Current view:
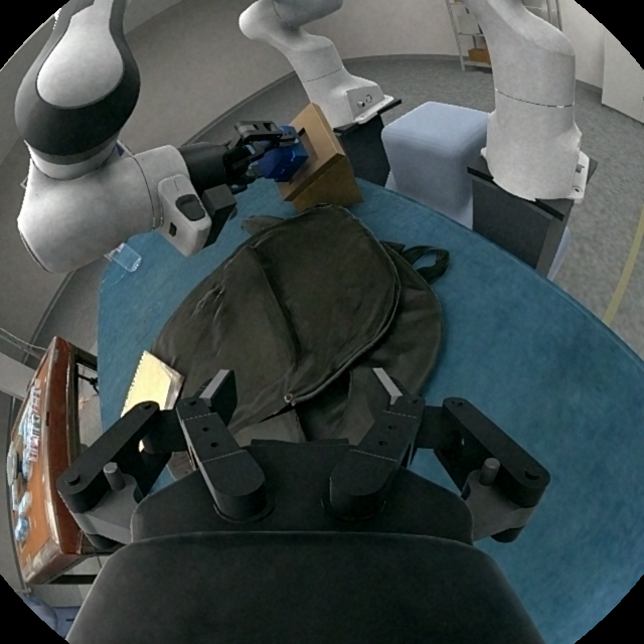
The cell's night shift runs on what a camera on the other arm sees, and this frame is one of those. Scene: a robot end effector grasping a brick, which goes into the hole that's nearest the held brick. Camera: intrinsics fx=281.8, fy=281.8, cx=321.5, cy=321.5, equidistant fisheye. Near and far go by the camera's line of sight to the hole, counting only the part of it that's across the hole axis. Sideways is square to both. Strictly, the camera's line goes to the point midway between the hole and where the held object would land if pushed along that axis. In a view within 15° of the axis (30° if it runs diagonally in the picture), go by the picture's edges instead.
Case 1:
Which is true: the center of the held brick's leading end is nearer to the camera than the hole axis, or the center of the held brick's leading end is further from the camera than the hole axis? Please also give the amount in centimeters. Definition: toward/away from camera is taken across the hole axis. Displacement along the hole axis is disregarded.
Unclear from this view: somewhere between 0.2 cm nearer and 0.9 cm further. I'd look again from closer, or from another side.
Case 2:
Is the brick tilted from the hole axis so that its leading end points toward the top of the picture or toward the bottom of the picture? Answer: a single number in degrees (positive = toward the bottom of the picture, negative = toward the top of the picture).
-8
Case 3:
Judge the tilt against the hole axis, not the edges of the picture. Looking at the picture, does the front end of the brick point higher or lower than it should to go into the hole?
higher
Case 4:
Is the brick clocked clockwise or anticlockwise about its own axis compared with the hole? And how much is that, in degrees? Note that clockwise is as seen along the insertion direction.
0 deg
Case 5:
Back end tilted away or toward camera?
away
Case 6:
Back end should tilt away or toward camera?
toward
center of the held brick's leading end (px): (290,154)
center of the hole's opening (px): (296,155)
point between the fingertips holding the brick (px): (281,153)
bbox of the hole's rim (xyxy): [277, 126, 318, 185]
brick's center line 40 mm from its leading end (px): (268,153)
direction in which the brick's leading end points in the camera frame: [0.74, -0.30, 0.60]
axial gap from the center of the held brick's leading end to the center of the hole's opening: 1.1 cm
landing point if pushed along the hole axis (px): (296,155)
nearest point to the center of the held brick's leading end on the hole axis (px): (290,154)
